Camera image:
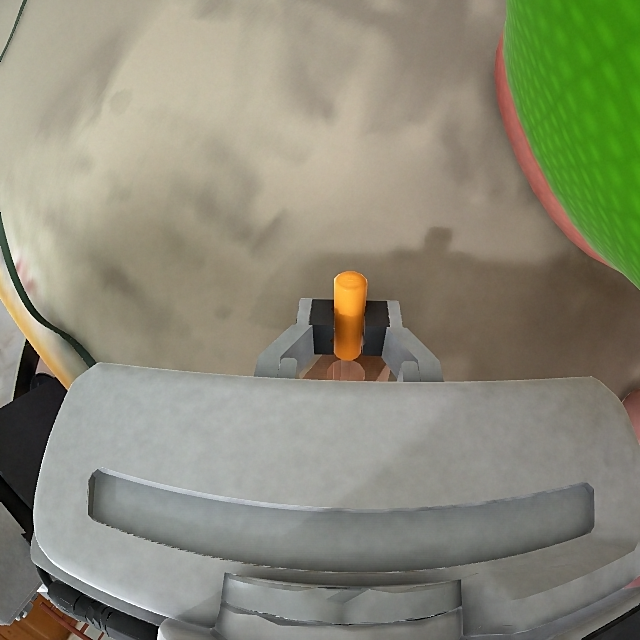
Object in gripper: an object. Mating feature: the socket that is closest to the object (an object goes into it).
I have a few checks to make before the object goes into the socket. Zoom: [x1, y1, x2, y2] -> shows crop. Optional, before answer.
[240, 260, 400, 420]
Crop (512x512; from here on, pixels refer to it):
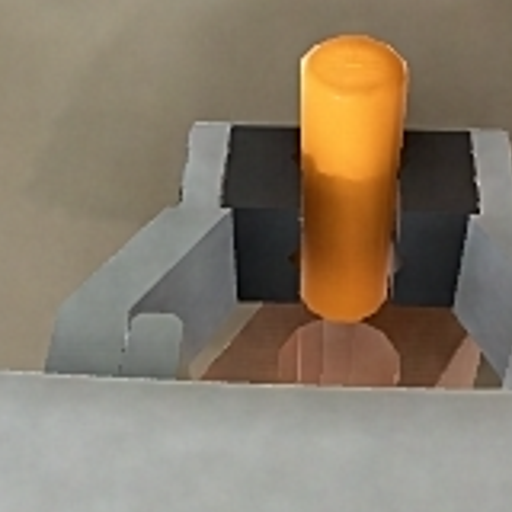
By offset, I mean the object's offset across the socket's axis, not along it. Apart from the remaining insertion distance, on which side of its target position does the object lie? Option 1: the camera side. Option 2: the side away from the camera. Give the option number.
2
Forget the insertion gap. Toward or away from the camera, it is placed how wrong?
Too far away from the camera
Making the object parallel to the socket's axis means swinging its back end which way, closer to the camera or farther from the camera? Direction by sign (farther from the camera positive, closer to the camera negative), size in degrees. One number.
1
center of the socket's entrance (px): (339, 365)
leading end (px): (343, 292)
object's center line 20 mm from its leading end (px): (348, 198)
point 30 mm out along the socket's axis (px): (348, 226)
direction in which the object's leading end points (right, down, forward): [0.03, 0.69, 0.72]
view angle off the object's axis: 39 deg
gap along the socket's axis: 6 mm
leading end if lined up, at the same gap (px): (340, 339)
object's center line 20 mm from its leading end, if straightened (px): (349, 197)
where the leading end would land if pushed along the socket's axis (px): (341, 319)
